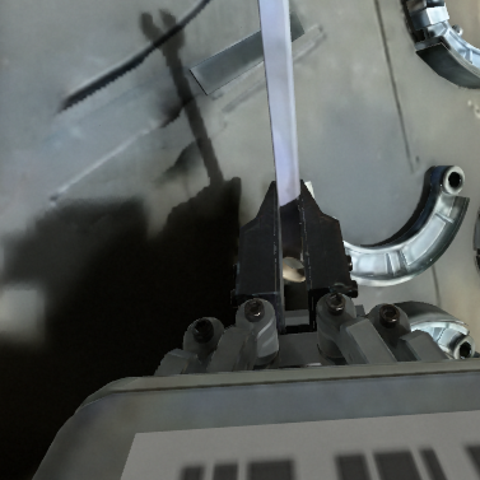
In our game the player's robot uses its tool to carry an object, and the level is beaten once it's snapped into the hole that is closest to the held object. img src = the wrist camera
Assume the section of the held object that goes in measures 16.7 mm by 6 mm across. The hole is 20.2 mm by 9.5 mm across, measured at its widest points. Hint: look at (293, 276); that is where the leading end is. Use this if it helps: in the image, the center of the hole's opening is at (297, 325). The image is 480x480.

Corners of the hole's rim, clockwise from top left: (275, 319), (318, 315), (321, 331), (275, 335)
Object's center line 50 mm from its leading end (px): (287, 183)
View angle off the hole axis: 44.3°
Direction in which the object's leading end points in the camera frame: [0.05, 0.84, 0.54]
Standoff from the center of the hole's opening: 26.2 mm
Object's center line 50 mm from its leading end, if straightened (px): (285, 172)
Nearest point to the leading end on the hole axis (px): (294, 279)
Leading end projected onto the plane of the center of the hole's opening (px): (297, 322)
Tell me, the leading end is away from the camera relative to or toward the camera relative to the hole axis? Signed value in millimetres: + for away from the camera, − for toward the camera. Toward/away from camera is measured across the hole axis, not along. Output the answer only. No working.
1.6
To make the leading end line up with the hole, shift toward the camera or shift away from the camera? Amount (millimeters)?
Toward, 1.6 mm
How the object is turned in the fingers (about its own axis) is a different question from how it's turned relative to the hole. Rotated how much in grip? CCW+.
-17.5°
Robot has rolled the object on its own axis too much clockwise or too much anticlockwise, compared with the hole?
clockwise
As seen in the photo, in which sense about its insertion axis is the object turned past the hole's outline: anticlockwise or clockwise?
clockwise
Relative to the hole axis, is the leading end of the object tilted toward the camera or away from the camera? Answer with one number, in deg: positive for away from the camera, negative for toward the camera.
9.2
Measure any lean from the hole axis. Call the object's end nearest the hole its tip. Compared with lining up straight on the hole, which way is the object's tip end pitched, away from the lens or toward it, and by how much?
Away from the lens, 9.2°
